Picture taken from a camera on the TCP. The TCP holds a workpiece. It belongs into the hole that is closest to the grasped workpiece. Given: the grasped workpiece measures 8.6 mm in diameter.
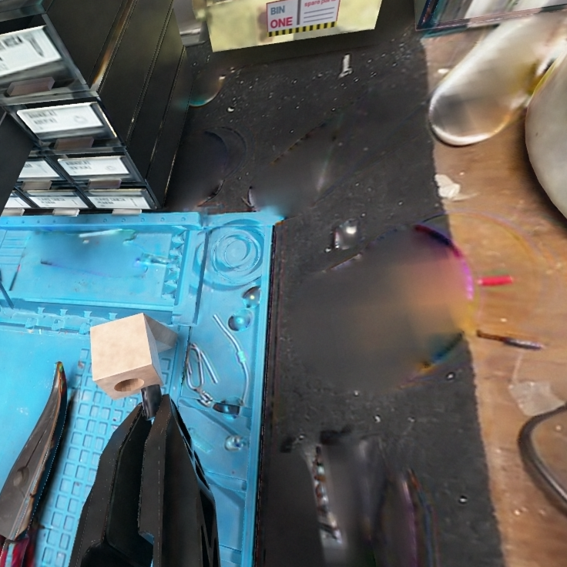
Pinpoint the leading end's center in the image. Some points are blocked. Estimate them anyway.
(150, 387)

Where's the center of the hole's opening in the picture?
(129, 385)

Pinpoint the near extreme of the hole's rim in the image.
(128, 379)

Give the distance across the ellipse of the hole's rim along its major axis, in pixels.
31

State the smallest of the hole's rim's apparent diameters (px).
12

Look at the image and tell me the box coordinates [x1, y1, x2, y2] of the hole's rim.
[114, 378, 144, 391]

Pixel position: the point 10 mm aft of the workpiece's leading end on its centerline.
(154, 411)

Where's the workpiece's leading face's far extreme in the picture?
(150, 389)

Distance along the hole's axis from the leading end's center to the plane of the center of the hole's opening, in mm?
3 mm

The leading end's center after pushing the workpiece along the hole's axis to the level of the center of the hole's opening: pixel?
(149, 380)

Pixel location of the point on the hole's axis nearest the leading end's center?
(130, 392)

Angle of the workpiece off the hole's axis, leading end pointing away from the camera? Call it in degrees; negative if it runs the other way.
-11

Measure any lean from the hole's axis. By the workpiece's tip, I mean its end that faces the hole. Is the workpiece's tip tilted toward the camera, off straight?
Yes.
